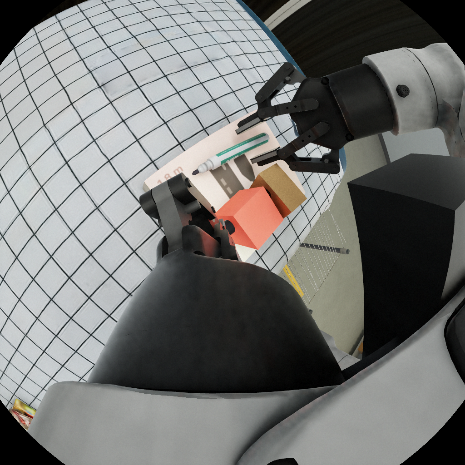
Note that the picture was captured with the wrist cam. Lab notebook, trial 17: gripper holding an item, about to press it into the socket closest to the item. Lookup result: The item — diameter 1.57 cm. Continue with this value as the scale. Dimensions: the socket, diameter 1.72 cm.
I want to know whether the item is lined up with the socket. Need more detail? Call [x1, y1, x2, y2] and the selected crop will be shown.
[190, 170, 290, 270]
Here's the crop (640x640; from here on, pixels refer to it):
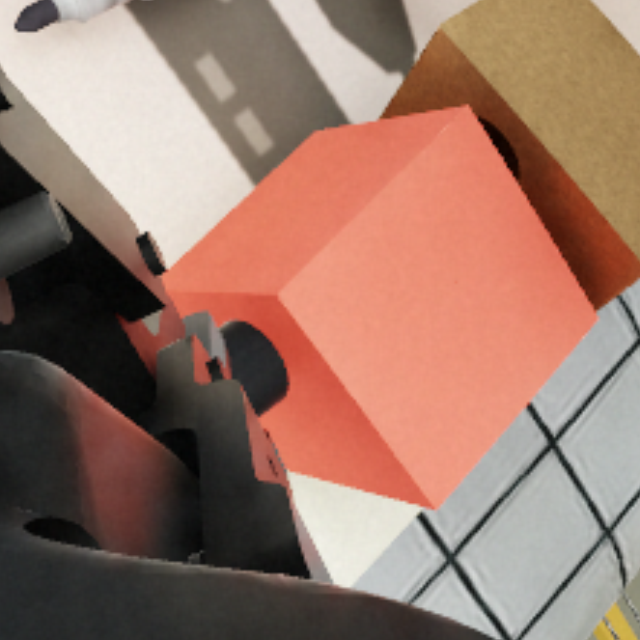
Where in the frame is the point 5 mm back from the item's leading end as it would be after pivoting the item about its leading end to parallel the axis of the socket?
[232, 378]
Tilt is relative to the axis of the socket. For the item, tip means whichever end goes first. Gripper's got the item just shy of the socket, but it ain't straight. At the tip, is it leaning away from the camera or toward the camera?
Away
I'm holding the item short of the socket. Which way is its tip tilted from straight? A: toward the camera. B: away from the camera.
B
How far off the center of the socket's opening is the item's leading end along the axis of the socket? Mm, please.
62.2 mm
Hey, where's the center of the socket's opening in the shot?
[484, 155]
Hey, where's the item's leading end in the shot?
[255, 360]
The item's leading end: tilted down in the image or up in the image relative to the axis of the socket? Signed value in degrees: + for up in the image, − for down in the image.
-1
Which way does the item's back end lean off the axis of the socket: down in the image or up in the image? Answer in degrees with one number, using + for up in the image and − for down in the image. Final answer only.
1
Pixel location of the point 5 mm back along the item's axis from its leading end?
[233, 376]
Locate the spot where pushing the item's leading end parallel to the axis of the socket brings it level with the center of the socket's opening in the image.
[505, 175]
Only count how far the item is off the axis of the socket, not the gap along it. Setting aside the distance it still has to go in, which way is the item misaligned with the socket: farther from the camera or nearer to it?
Nearer
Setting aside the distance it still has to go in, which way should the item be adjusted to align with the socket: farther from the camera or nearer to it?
Farther
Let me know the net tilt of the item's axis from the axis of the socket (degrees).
9°
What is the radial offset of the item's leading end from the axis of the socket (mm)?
5.5 mm
